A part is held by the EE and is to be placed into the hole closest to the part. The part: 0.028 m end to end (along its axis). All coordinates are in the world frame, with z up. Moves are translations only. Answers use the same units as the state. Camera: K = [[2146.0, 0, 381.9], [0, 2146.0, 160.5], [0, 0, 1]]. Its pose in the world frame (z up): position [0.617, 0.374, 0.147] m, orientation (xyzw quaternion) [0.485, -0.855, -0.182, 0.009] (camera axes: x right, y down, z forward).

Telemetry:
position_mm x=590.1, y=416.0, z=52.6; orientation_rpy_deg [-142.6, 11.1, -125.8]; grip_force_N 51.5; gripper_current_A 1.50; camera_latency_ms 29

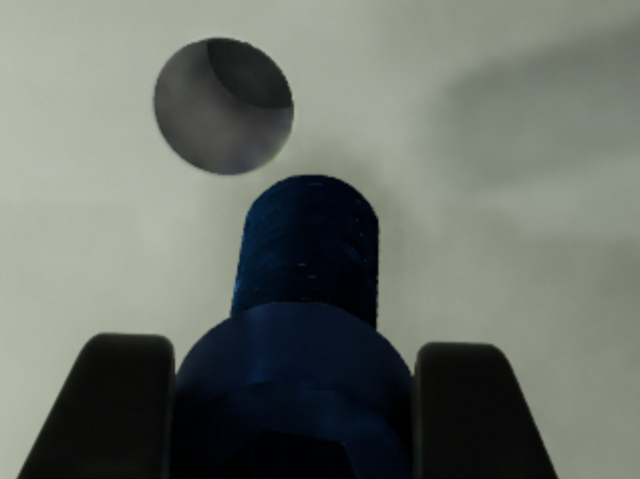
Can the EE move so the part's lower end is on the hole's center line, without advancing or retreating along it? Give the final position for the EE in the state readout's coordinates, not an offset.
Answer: x=597.9, y=420.0, z=52.6
